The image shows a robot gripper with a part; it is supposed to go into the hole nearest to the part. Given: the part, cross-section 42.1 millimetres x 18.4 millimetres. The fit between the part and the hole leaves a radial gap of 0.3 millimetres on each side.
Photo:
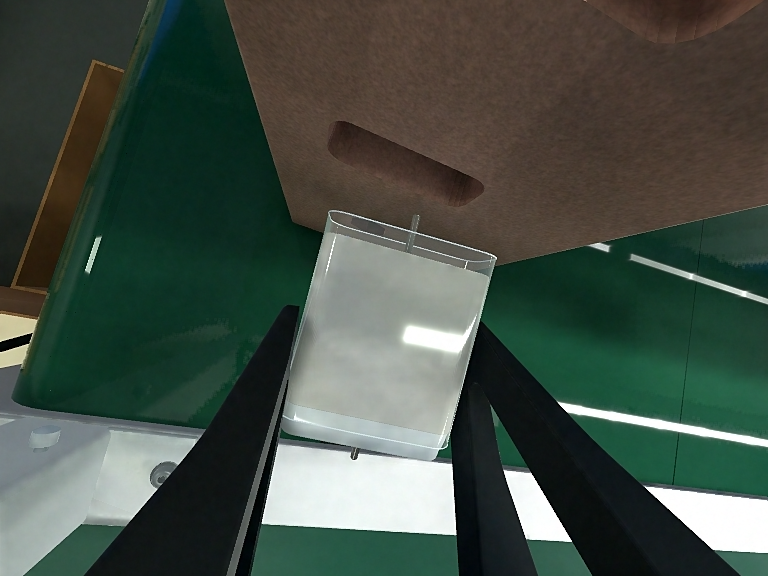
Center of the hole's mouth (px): (404, 170)
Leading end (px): (417, 215)
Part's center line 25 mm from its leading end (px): (392, 310)
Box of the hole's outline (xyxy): [327, 120, 483, 206]
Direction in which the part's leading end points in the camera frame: [0.25, -0.97, 0.00]
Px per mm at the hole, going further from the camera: 2.0
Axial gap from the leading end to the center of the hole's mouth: 12.3 mm
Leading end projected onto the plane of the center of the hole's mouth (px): (430, 171)
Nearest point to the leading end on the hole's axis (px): (391, 211)
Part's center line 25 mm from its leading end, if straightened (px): (388, 309)
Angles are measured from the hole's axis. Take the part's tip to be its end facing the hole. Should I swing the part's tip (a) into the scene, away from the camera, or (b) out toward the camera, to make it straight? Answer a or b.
a
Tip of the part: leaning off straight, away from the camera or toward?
Toward
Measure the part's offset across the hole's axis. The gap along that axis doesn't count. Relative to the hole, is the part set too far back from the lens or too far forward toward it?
Too far forward toward the lens, 3.1 mm.
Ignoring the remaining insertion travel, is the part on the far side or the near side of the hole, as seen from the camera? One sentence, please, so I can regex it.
It is on the near side.
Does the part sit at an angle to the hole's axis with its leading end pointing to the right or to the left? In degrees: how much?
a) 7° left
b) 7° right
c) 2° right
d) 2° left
d
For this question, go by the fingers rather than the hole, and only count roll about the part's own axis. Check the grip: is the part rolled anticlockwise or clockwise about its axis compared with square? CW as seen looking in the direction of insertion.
Anticlockwise
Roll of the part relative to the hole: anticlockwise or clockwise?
Anticlockwise
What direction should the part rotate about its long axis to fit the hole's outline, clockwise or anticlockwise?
Clockwise
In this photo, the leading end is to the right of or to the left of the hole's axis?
Right
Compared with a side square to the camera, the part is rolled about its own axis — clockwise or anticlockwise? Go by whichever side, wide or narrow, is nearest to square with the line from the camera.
Clockwise
